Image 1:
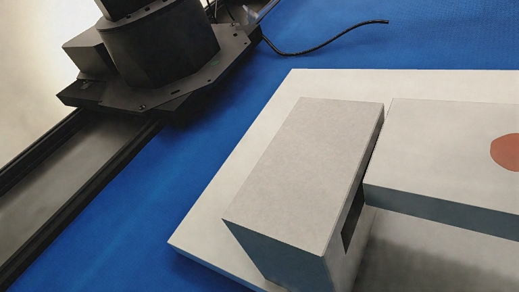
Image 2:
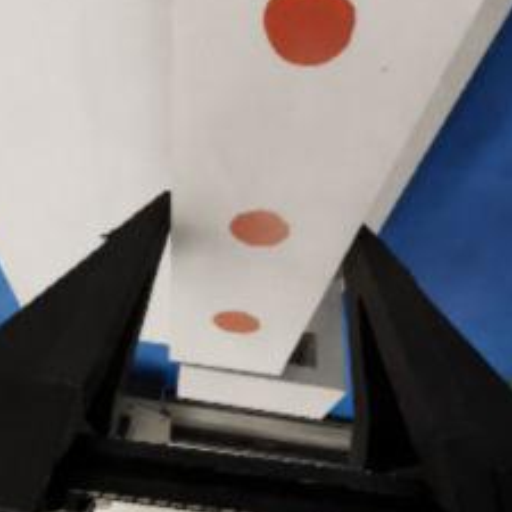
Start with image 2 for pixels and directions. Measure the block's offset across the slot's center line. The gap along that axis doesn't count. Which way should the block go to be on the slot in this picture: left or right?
right
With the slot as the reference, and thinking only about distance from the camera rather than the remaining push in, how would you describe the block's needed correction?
Further from the camera
